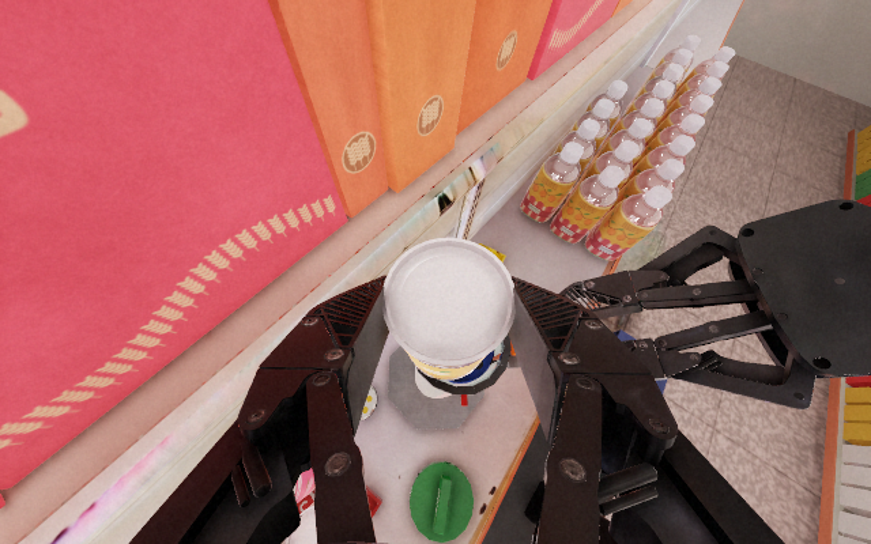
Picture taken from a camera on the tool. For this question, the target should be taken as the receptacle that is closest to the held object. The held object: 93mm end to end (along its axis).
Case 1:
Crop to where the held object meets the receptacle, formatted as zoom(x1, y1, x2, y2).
zoom(340, 230, 560, 450)
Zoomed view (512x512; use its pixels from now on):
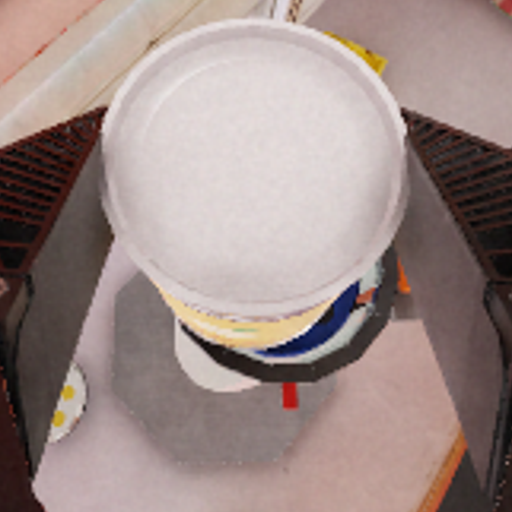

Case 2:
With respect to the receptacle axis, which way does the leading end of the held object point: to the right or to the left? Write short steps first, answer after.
Leading end at [247, 249]
50 mm back along its center line: [249, 209]
If it were straight, that would be at [266, 207]
The difference has a component of 16.8 px to the left
At about 3.91 px/mm, that's 16.8 / 3.91 = 4.3 mm
Its top leans asin(4.3 / 50) = 5° that way, so its leading end points to the right
=> Right

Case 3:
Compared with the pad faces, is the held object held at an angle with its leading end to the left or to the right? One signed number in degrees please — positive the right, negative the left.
0

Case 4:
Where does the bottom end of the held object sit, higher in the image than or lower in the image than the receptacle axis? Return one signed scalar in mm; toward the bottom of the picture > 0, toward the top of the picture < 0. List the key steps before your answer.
Leading end at [247, 249], receptacle at [281, 254]
Gap along the axis ≈ 3.6 mm
Pushed straight in, it lands at [246, 252]
Its miss has a component of 2.4 px toward the top of the picture
Scale that way ≈ 3.05 px/mm
Offset = 2.4 / 3.05 = 0.8 mm
=> -0.8

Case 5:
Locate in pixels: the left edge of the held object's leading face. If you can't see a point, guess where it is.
[152, 249]

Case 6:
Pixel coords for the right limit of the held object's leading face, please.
[342, 249]

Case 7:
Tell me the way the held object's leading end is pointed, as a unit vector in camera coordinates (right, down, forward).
[0.02, 0.41, 0.91]
